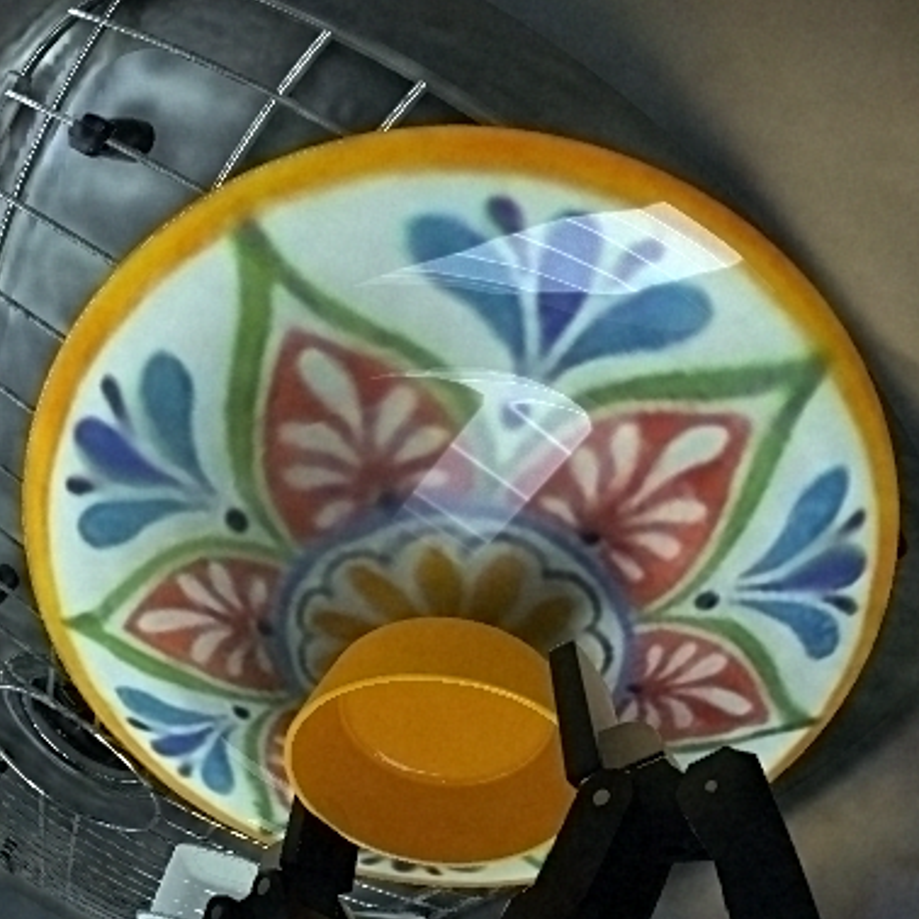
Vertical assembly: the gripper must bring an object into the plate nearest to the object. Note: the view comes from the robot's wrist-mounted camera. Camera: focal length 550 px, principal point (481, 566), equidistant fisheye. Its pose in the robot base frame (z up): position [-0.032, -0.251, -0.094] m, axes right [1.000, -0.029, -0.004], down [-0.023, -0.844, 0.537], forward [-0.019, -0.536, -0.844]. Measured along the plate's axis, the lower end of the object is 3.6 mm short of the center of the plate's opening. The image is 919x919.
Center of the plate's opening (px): (446, 701)
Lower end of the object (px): (446, 709)
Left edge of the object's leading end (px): (332, 696)
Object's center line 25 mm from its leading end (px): (437, 780)
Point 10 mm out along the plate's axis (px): (444, 727)
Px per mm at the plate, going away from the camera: 2.4
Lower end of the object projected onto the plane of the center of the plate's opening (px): (447, 700)
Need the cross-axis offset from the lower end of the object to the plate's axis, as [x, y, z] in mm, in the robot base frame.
[-0.2, -0.3, 0.0]
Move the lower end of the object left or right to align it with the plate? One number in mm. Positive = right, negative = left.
-0.2
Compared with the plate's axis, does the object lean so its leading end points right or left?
Right
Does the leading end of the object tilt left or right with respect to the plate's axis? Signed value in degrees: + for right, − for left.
2
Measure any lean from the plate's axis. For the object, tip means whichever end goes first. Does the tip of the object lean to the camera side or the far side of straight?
It leans to the far side, by 3°.
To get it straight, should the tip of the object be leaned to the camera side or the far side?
Lean it 3° to the camera side.
